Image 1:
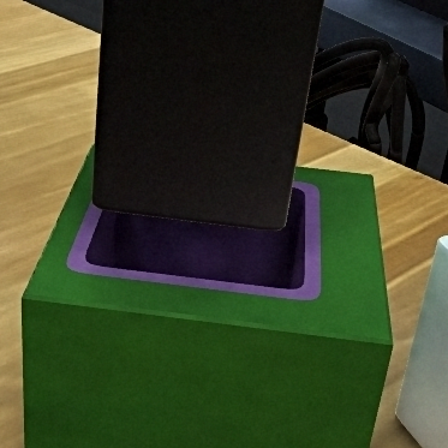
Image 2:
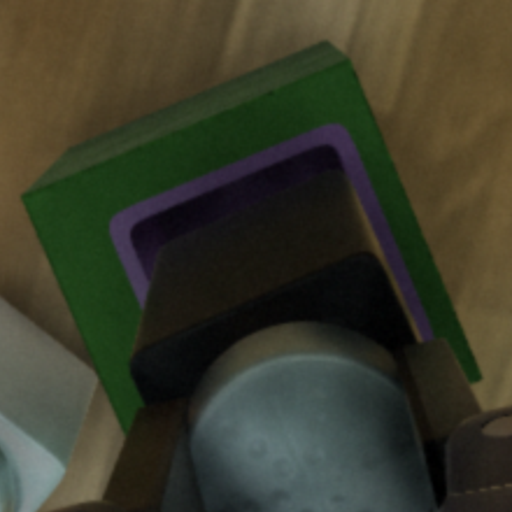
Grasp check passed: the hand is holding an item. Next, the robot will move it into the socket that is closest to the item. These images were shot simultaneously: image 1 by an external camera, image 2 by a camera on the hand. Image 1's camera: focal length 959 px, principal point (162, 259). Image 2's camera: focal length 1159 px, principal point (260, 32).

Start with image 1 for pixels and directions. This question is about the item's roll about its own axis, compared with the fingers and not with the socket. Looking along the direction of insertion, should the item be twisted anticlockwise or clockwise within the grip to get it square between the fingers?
clockwise
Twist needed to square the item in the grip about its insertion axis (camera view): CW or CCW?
CW
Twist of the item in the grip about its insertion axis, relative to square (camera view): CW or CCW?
CCW
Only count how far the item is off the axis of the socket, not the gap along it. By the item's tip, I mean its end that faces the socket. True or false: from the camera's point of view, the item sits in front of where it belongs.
False
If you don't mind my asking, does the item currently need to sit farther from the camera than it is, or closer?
closer
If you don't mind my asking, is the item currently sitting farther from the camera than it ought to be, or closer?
farther
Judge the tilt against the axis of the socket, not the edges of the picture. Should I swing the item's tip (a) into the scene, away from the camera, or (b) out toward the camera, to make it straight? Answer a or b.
a
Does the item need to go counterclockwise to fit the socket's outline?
No
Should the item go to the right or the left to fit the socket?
It should go to the right.
